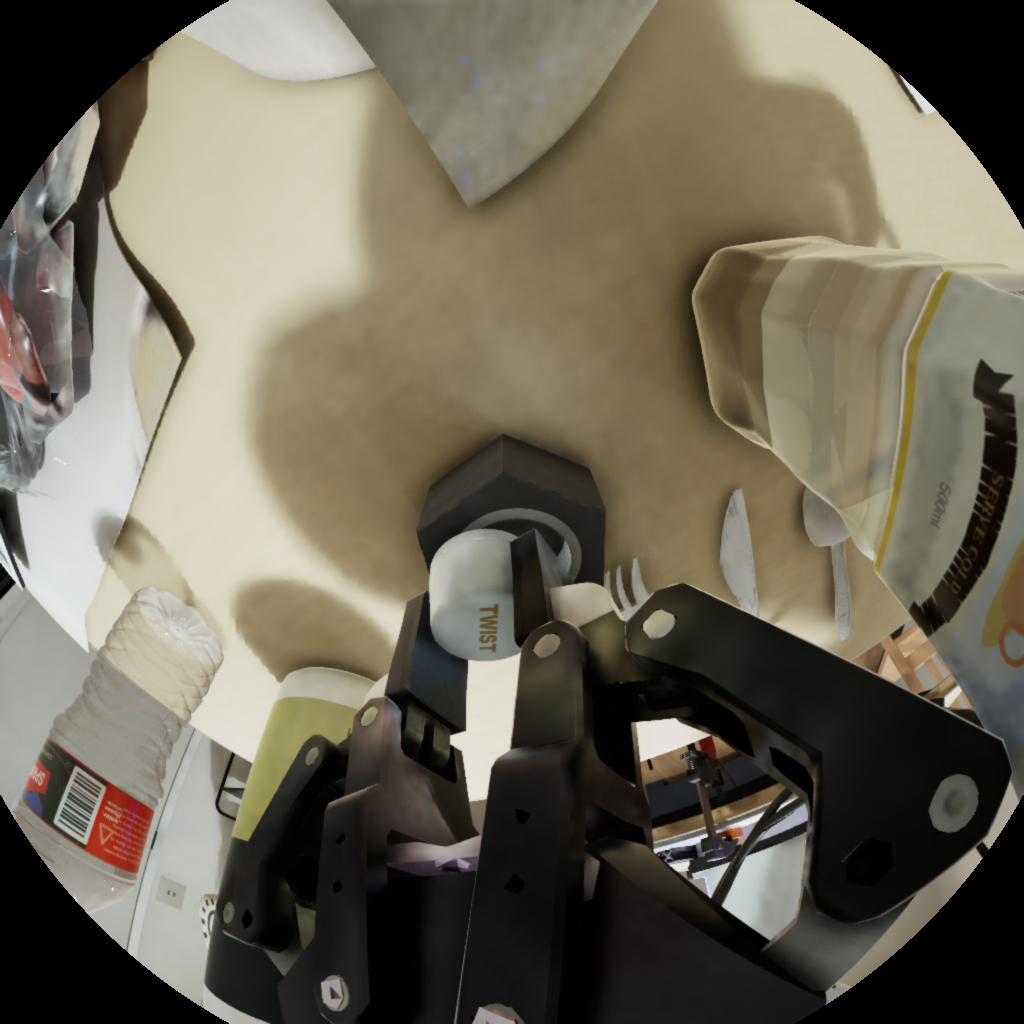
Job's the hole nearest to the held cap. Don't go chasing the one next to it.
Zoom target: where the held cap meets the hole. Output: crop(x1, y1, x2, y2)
crop(350, 450, 650, 750)
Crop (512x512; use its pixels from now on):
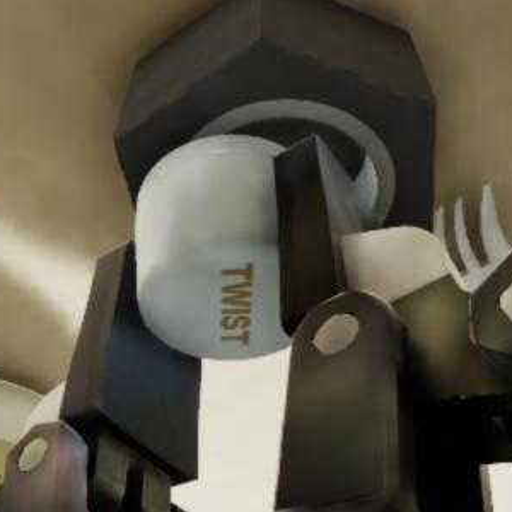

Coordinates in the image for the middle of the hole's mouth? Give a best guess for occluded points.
(283, 197)

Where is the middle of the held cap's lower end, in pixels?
(228, 210)

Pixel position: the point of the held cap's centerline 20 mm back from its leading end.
(235, 299)

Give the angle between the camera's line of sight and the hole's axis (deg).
41°

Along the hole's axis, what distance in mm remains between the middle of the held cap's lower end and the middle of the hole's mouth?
2.0 mm

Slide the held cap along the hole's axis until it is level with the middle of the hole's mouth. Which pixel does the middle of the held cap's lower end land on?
(228, 202)

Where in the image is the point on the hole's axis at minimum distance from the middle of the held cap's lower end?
(283, 204)

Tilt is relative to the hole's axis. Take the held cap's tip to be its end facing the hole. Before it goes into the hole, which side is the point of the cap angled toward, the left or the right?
It's angled toward the left.

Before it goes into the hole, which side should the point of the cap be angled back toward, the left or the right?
It should be angled back toward the right.

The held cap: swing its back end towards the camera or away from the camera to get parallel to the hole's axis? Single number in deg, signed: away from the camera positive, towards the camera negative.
-1

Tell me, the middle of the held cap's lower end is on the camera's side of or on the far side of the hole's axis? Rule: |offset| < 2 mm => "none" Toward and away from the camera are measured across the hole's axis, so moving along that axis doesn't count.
none

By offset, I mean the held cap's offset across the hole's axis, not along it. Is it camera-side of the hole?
No.
